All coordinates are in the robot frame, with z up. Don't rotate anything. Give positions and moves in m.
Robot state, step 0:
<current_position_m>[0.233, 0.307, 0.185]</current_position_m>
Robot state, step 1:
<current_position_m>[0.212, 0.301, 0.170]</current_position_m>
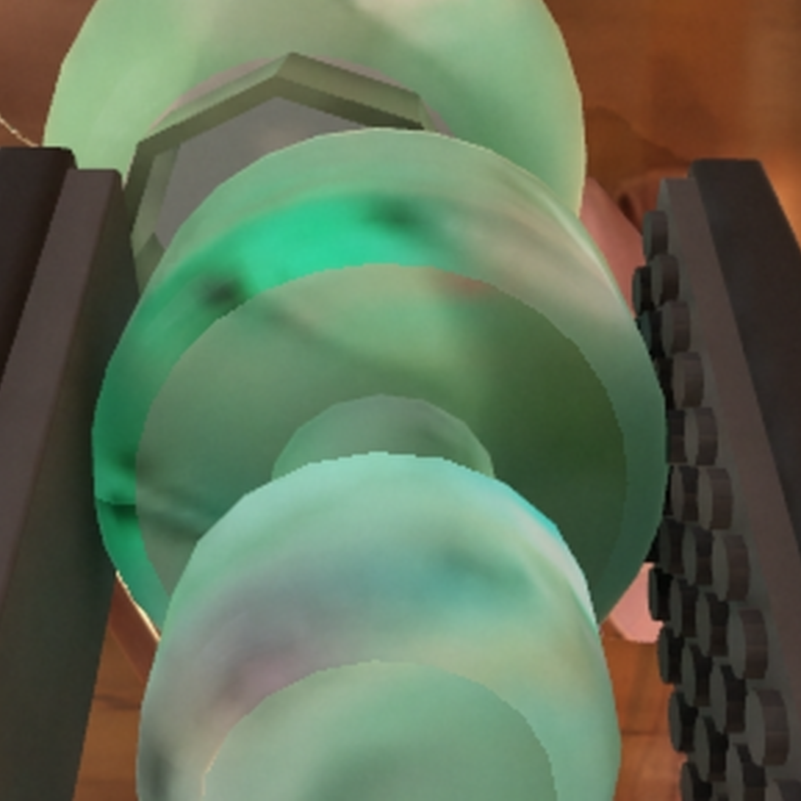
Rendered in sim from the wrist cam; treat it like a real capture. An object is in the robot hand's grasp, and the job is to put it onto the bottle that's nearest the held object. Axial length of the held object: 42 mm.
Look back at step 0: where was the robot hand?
[0.233, 0.307, 0.185]
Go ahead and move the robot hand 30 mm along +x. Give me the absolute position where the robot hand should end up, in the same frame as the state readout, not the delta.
[0.242, 0.301, 0.170]
